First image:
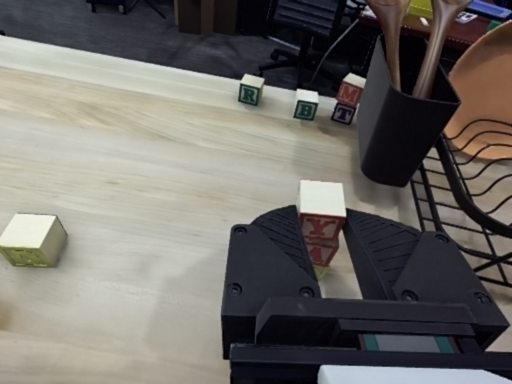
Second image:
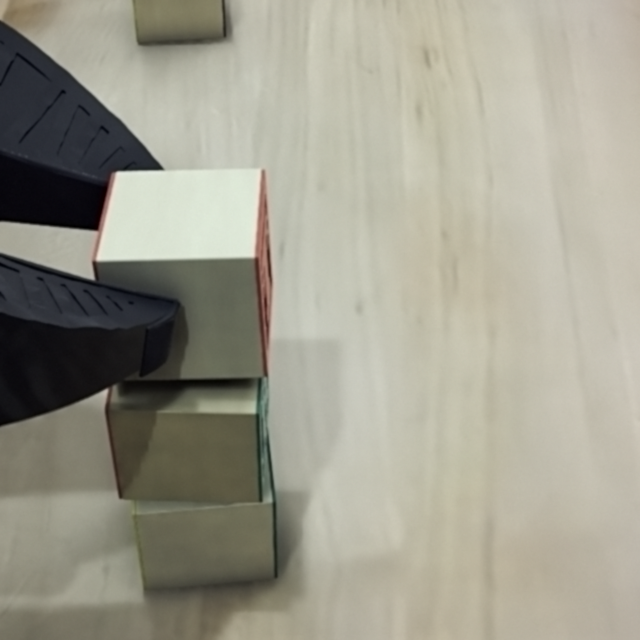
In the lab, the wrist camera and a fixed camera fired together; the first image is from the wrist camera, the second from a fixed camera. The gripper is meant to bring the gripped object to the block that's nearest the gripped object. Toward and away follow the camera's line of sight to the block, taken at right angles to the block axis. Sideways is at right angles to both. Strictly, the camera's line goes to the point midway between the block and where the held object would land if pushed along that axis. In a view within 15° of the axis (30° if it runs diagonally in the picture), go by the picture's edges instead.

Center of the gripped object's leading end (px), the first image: [314, 222]
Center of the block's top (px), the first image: [318, 227]
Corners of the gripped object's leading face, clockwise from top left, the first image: [295, 204], [333, 208], [336, 241], [294, 237]
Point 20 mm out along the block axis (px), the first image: [327, 210]
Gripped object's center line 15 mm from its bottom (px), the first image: [318, 209]
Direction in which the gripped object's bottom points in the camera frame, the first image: [-0.02, 0.66, 0.75]
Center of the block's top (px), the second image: [188, 356]
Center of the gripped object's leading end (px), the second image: [196, 331]
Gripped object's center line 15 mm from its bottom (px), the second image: [189, 272]
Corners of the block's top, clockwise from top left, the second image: [122, 302], [268, 305], [260, 414], [103, 410]
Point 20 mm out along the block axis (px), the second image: [182, 284]
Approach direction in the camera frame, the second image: [-0.01, 0.70, 0.72]
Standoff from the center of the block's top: 0.3 cm
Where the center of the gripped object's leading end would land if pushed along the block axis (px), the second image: [197, 341]
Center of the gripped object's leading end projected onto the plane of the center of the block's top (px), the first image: [313, 224]

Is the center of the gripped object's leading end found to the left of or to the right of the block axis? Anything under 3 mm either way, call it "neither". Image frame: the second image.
neither

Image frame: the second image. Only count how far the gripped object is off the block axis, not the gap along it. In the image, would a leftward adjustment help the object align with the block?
Yes

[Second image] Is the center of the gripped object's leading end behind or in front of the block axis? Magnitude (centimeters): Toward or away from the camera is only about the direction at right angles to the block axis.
0.4 cm behind

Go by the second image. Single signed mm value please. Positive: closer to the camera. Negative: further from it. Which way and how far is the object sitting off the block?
-4

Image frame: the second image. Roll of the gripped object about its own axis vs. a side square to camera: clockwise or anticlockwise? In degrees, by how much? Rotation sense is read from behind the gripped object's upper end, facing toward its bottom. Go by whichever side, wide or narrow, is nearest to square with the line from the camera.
9° clockwise

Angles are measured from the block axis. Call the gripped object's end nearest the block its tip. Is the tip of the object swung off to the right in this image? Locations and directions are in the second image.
Yes.

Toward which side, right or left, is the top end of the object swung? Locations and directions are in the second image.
left

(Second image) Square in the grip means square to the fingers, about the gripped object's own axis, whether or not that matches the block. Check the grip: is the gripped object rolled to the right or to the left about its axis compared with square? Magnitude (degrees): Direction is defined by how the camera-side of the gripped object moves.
4° left

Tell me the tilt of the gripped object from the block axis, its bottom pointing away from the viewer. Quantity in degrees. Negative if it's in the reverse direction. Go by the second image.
-7

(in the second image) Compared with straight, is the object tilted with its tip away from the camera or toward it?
It's tilted with its tip toward the camera.

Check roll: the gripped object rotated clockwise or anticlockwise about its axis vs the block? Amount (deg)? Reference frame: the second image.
1° anticlockwise
